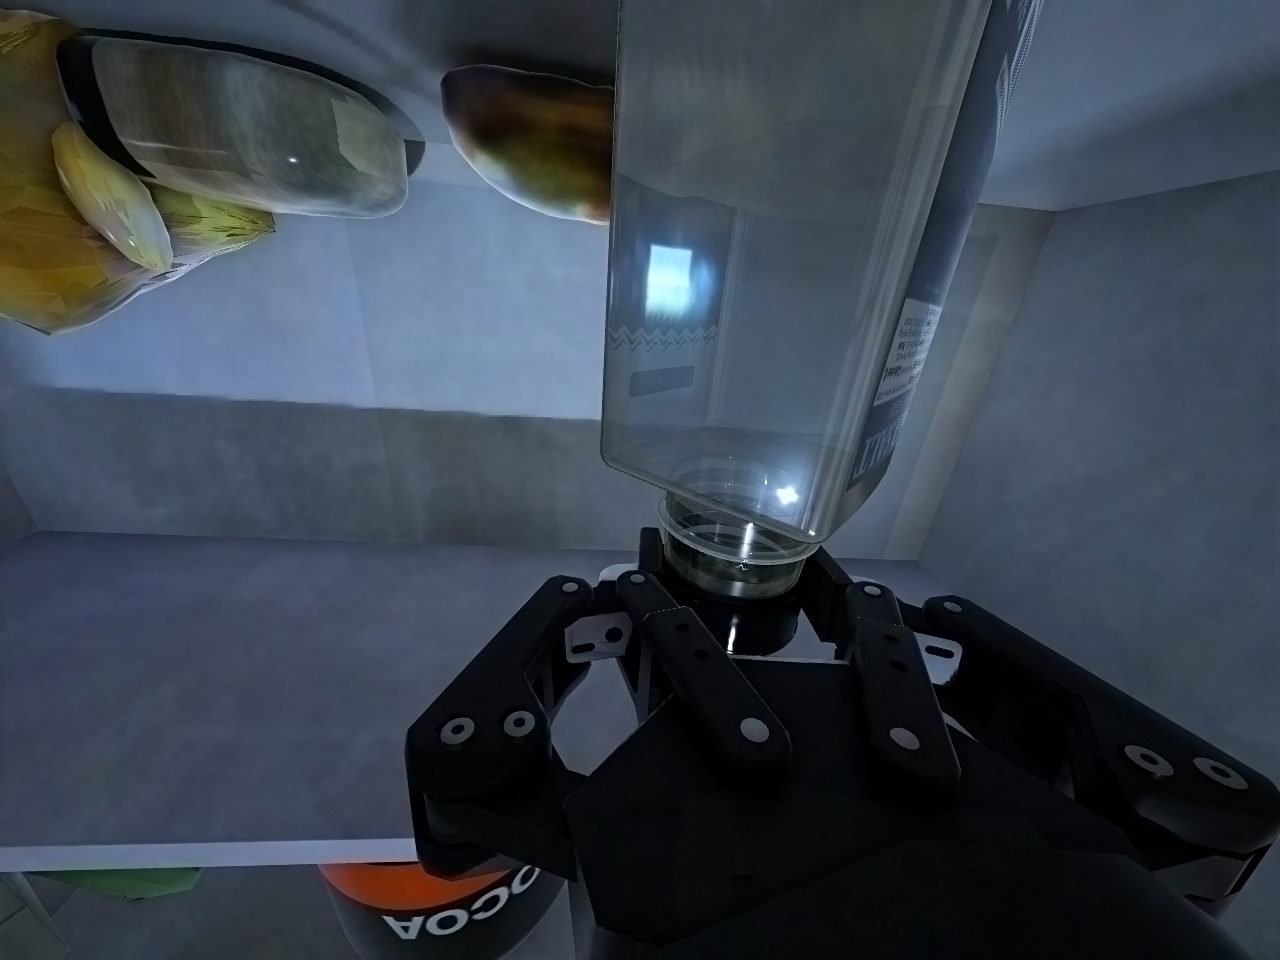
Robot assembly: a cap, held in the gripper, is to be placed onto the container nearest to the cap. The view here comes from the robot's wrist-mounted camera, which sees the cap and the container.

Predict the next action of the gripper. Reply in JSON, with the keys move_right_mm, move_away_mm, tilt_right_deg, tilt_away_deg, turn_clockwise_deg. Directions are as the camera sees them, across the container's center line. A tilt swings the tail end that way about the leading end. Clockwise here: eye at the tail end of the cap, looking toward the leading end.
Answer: {"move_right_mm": -0.2, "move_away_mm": 0.0, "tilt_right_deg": -1, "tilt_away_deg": 5, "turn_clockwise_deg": 0}

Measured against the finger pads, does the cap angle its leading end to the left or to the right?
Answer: right
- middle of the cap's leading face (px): (728, 564)
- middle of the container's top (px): (729, 555)
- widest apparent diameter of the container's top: 139 px
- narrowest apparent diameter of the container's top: 71 px
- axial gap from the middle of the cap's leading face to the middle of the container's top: 3.6 mm
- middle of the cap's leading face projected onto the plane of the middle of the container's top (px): (730, 555)
